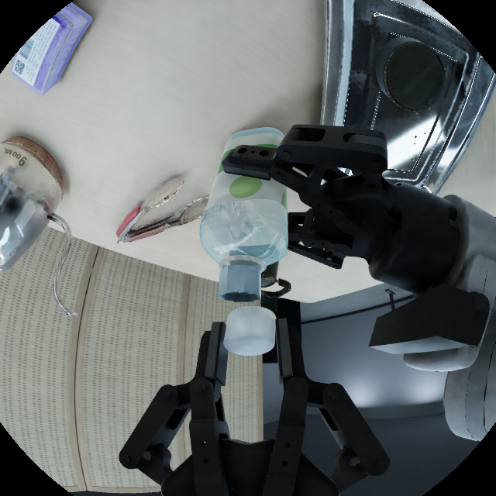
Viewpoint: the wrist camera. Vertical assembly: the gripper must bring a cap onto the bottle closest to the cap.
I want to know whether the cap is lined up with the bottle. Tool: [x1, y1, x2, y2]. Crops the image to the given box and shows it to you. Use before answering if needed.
[180, 260, 310, 390]
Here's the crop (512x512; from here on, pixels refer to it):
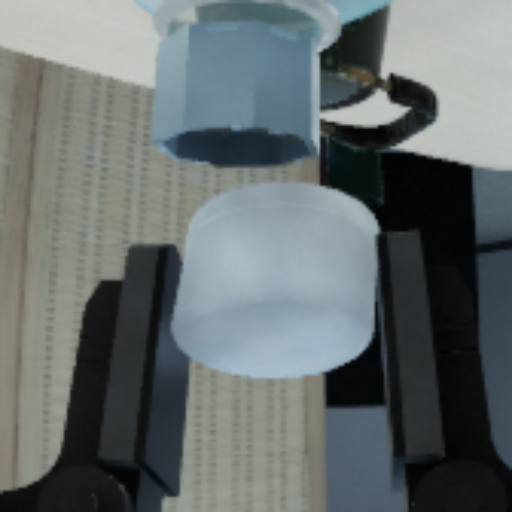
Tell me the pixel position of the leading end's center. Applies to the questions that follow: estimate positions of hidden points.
[283, 235]
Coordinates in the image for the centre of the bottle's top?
[237, 149]
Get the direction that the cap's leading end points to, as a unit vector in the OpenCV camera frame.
[0.02, -0.62, 0.79]
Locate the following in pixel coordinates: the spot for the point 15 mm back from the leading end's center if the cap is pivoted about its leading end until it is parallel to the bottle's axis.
[282, 323]
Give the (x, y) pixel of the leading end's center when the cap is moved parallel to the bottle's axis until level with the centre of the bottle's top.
[284, 165]
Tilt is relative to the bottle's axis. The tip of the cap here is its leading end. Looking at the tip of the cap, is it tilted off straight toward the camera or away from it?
Away
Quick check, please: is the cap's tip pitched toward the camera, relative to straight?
No
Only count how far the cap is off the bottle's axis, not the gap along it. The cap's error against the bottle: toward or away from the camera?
Away
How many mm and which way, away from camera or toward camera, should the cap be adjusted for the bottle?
10.7 mm toward the camera.
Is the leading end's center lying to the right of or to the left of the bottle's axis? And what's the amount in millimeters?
right, 7.9 mm
